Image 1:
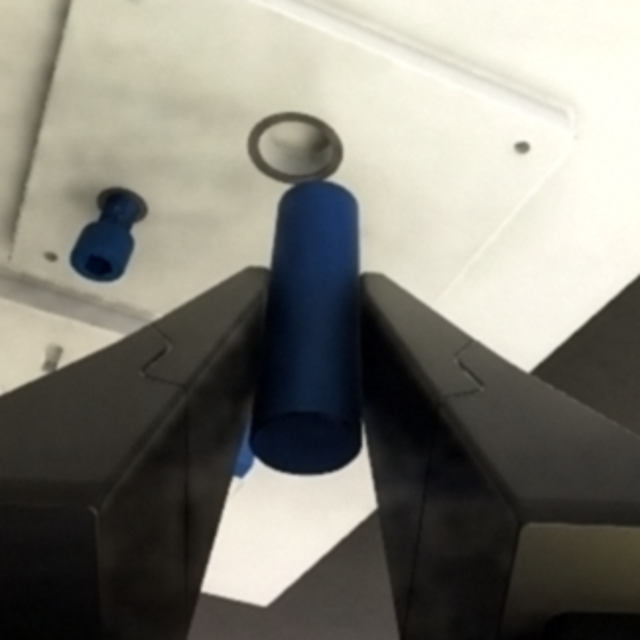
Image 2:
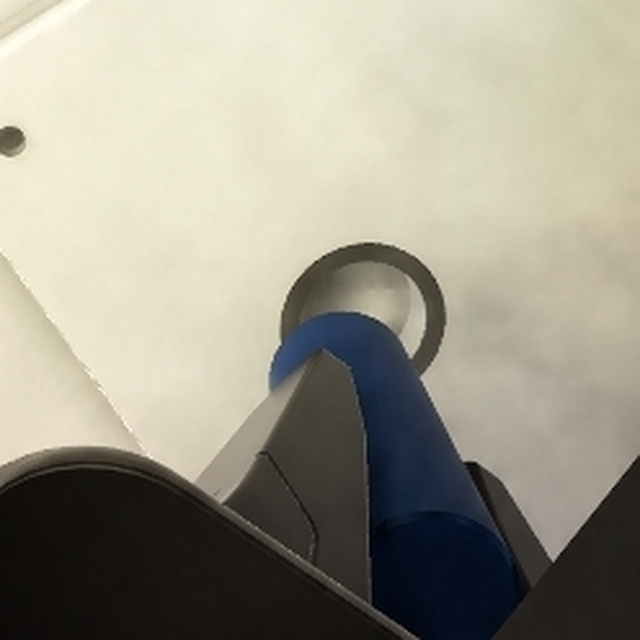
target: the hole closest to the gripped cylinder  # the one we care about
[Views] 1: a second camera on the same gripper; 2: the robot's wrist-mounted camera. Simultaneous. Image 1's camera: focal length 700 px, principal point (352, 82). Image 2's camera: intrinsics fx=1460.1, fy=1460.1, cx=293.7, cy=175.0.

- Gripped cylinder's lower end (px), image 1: (318, 209)
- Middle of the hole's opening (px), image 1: (295, 150)
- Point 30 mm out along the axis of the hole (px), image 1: (276, 252)
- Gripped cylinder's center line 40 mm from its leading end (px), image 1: (308, 389)
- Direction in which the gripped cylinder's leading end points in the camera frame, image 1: [0.00, -0.55, 0.84]
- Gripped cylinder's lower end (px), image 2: (339, 377)
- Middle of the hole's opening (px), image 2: (363, 324)
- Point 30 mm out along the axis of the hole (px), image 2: (427, 416)
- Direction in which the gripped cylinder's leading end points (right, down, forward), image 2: [-0.11, -0.25, 0.96]
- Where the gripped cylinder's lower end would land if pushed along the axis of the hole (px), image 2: (303, 316)
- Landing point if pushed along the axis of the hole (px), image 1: (327, 141)

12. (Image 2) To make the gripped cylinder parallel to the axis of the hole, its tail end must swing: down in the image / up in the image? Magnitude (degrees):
Up, 0.3 degrees

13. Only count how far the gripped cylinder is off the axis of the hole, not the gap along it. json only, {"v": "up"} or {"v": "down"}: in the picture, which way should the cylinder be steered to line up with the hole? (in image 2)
{"v": "down"}

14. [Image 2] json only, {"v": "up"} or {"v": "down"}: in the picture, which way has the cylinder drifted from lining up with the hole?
{"v": "up"}

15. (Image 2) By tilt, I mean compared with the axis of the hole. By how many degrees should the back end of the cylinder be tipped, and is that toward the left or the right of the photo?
4.5°, toward the right.

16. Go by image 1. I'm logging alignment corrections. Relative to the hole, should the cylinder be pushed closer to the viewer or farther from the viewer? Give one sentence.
It should be pushed farther from the viewer.

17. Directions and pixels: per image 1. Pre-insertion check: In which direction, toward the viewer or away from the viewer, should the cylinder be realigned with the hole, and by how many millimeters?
Away from the viewer, 4 mm

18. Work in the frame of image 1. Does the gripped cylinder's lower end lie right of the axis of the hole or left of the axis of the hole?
Right

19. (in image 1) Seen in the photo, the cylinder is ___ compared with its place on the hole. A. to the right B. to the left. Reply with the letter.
A
